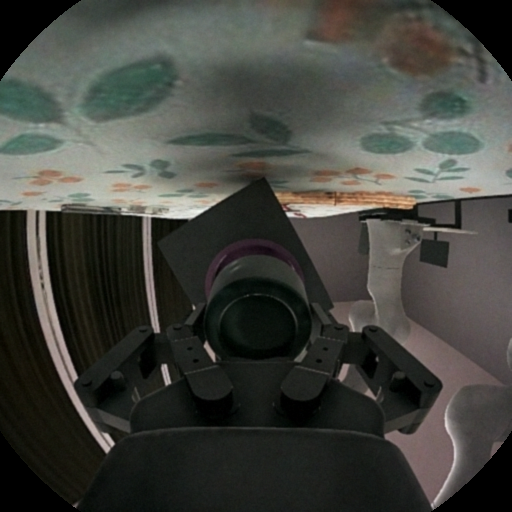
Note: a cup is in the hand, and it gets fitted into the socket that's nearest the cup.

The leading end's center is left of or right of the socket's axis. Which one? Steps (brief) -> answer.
Leading end at [258, 302], socket at [254, 289]
Gap along the axis ≈ 22.8 mm
Pushed straight in, it lands at [258, 294]
Its miss has a component of 4.0 px right
Scale that way ≈ 1.11 px/mm
Offset = 4.0 / 1.11 = 3.6 mm
Answer: right

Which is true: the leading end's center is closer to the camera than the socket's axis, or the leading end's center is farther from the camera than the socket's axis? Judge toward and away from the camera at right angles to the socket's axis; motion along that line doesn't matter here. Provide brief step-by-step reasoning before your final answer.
Leading end at [258, 302], socket at [254, 289]
Gap along the axis ≈ 22.8 mm
Pushed straight in, it lands at [258, 294]
Its miss has a component of 4.6 px farther from the camera
Scale that way ≈ 1.06 px/mm
Offset = 4.6 / 1.06 = 4.3 mm
Answer: farther
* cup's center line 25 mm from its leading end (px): [258, 315]
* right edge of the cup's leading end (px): [305, 304]
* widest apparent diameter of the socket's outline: 88 px
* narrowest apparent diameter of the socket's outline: 83 px
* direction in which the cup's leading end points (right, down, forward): [0.01, -0.14, 0.99]
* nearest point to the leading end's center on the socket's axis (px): [253, 297]
